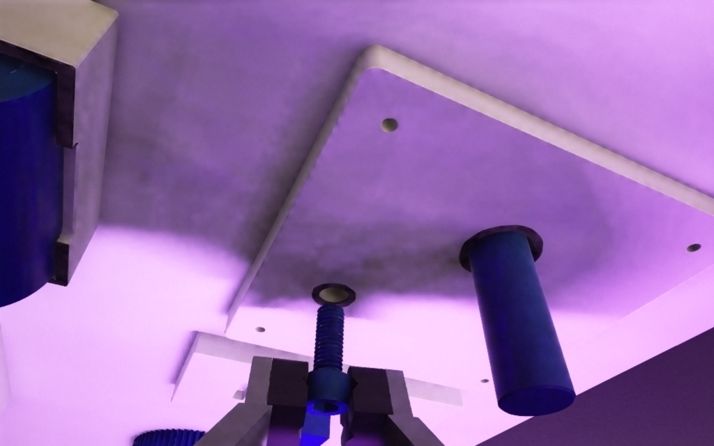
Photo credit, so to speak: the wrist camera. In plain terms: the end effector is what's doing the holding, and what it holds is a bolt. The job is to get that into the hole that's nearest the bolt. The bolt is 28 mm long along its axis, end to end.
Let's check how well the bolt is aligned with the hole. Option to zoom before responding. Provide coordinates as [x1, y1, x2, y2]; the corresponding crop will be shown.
[250, 270, 410, 430]
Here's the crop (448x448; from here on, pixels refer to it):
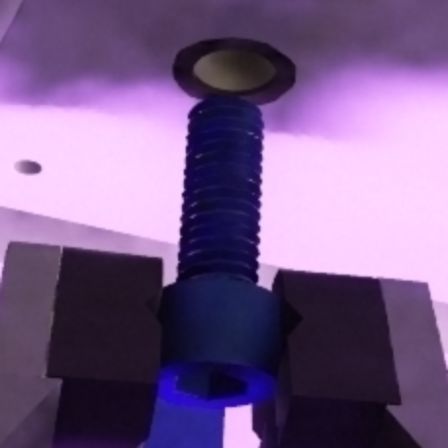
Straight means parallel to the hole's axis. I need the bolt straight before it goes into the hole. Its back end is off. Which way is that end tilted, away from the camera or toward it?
Away from the camera.
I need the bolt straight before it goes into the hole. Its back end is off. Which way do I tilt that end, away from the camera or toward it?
Toward the camera.
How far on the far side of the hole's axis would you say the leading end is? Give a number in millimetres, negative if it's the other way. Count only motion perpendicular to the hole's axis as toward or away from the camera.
1.5
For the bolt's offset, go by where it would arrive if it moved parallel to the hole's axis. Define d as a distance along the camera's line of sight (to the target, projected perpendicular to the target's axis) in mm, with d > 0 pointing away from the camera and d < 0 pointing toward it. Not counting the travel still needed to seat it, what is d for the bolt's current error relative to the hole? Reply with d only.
1.5
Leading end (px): [226, 116]
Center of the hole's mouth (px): [234, 73]
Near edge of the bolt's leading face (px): [227, 96]
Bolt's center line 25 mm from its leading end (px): [213, 354]
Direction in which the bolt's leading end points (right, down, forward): [0.01, -0.76, 0.65]
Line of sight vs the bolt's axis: 60 degrees
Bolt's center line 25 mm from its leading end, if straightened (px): [214, 349]
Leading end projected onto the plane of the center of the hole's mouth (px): [228, 81]
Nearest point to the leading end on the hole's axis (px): [232, 108]
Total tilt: 2 degrees
